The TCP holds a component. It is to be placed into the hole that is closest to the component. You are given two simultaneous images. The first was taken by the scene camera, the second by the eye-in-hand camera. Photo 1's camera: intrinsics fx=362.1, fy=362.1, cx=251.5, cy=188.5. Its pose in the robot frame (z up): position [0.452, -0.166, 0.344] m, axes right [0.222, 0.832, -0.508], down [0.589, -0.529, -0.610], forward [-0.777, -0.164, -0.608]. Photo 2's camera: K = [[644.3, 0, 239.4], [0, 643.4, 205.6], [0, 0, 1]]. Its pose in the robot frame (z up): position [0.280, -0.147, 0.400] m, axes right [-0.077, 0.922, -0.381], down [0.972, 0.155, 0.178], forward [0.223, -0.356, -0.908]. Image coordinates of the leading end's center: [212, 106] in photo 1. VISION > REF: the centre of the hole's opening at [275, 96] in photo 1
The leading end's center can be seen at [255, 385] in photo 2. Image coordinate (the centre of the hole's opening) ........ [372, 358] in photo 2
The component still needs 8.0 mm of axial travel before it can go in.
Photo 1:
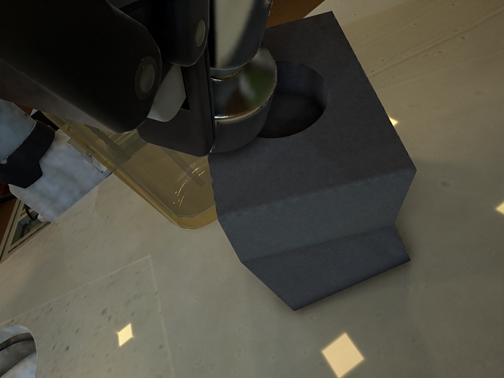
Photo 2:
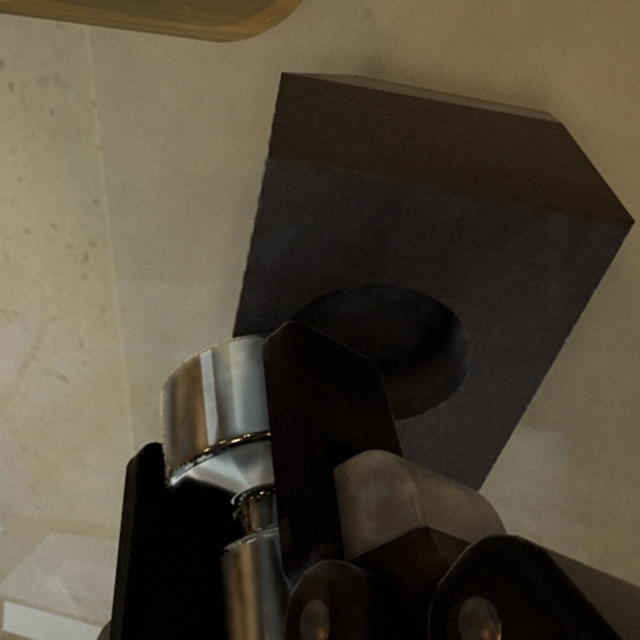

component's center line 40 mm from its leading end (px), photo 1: [221, 2]
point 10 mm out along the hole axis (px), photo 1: [272, 75]
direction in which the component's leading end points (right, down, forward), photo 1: [-0.15, 0.39, 0.91]
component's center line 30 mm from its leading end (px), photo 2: [283, 556]
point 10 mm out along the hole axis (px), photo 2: [376, 398]
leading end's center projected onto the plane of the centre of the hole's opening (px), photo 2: [259, 355]
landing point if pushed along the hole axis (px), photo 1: [218, 122]
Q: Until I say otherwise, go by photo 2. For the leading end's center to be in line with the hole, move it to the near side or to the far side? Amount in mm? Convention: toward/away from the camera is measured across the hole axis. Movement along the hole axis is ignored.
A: near side, 0.6 mm
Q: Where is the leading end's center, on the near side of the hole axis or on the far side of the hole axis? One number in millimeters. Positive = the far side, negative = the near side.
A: 0.6
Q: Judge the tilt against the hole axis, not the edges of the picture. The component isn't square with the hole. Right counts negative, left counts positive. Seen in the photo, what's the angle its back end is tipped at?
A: -13°
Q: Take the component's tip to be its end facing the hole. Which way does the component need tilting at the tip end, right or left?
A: Right
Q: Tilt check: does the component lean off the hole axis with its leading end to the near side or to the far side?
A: near side
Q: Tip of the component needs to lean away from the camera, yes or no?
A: Yes
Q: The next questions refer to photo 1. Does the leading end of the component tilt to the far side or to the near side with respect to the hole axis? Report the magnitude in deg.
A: far side, 10°
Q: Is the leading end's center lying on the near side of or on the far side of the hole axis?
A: near side
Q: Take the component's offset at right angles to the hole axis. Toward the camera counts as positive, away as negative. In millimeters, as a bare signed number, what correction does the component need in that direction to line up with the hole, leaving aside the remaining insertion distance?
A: -5.1
